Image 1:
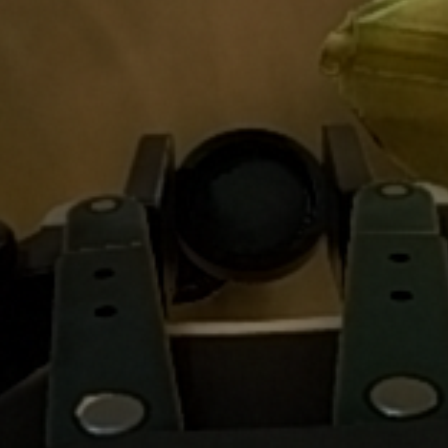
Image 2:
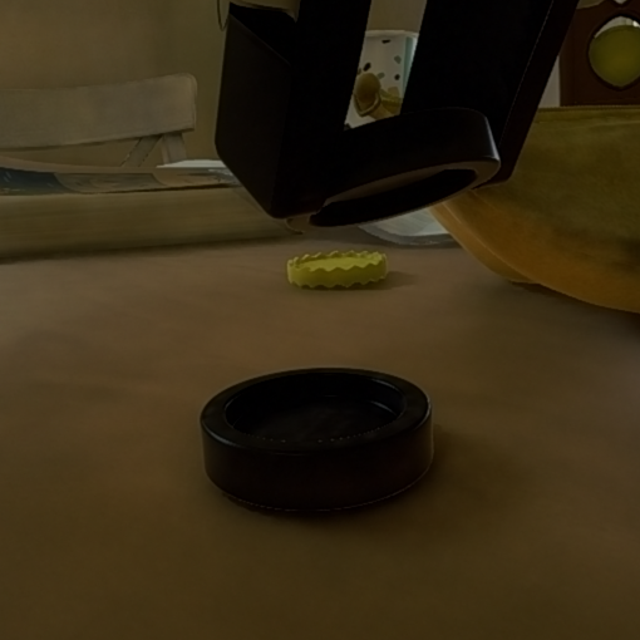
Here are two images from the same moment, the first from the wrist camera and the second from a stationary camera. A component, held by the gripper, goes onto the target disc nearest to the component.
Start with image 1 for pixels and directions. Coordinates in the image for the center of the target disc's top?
[175, 236]
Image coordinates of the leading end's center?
[250, 212]
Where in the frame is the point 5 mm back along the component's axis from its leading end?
[250, 201]
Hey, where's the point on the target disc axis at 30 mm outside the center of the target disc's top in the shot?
[167, 222]
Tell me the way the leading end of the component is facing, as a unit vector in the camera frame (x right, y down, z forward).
[-0.02, 0.49, 0.87]
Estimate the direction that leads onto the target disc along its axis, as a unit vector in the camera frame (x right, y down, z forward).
[-0.04, 0.16, 0.99]
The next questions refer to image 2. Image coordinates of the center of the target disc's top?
[314, 402]
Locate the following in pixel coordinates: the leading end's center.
[391, 200]
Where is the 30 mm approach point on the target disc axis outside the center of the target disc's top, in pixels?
[298, 183]
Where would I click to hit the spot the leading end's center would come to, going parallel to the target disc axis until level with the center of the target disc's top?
[400, 373]
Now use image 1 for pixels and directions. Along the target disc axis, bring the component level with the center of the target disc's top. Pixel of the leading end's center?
[247, 225]
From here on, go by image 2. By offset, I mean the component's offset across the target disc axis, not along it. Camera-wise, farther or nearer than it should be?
Farther
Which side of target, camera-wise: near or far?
Far.
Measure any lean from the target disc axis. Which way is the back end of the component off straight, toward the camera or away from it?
Away from the camera, by 17°.
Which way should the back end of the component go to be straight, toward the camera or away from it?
Toward the camera, by 17°.
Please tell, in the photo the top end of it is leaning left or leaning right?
left
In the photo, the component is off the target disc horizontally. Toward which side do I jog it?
The left side
